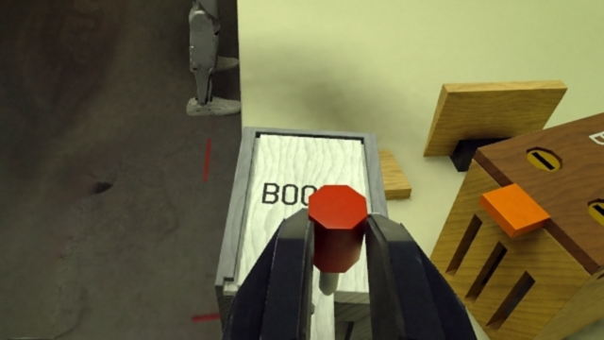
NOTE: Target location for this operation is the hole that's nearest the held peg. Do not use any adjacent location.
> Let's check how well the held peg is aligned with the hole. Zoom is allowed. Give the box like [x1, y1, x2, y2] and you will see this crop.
[240, 190, 390, 340]
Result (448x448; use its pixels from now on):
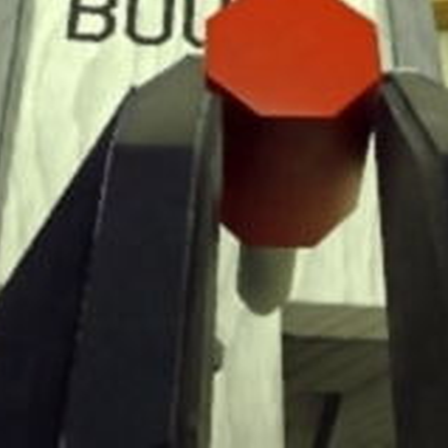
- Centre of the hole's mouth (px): [197, 350]
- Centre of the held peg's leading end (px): [261, 304]
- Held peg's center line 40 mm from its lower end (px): [289, 68]
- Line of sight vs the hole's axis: 29 degrees
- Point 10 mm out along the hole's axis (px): [202, 310]
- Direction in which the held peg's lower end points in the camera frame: [-0.02, 0.71, 0.70]
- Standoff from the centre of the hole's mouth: 30.0 mm
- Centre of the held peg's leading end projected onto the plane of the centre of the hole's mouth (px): [239, 430]
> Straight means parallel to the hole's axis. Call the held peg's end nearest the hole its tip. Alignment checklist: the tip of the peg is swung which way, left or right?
right
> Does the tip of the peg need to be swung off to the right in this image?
No.
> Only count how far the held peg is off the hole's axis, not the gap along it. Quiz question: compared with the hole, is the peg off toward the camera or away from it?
Toward it
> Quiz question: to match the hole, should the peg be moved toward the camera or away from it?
Away from it
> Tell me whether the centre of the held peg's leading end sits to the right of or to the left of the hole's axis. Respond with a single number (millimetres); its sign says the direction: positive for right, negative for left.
6.7
